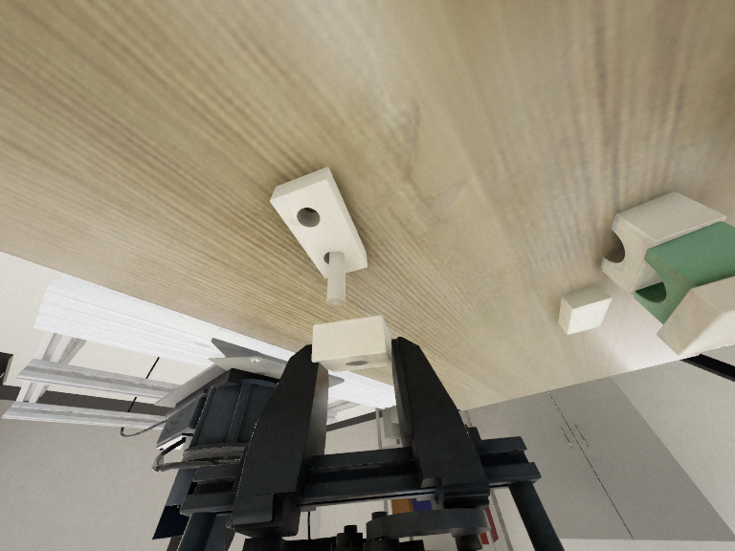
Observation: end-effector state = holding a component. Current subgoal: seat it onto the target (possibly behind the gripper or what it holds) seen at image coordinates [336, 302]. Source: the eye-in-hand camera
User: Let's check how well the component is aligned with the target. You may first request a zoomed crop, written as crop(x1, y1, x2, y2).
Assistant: crop(300, 290, 410, 400)
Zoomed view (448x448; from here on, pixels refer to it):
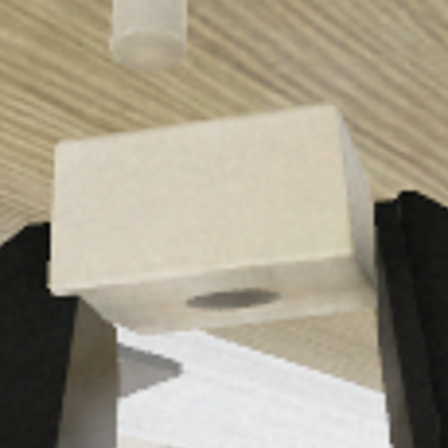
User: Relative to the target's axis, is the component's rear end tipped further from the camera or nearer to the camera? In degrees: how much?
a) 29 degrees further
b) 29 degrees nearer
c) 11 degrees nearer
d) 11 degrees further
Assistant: d
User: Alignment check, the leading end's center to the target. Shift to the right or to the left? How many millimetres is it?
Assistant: left, 8.8 mm
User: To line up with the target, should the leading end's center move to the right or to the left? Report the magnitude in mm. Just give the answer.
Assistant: left, 8.8 mm
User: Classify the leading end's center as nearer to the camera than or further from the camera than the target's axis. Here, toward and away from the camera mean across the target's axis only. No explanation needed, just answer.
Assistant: further
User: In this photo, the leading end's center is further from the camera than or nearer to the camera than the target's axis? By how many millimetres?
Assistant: further, 3.3 mm
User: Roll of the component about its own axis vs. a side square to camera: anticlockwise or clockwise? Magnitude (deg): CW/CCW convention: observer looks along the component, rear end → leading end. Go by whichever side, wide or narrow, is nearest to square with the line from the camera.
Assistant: anticlockwise, 13 degrees
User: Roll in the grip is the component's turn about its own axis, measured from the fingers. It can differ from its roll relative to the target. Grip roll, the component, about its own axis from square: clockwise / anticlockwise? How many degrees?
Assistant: anticlockwise, 9 degrees
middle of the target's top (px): (149, 53)
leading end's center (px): (225, 163)
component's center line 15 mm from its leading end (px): (232, 300)
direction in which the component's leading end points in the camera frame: [-0.08, -0.85, 0.53]
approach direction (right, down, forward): [-0.07, -0.73, 0.68]
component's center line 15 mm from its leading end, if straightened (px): (230, 292)
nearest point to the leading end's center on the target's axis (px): (147, 150)
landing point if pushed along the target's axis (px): (221, 67)
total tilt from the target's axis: 11 degrees
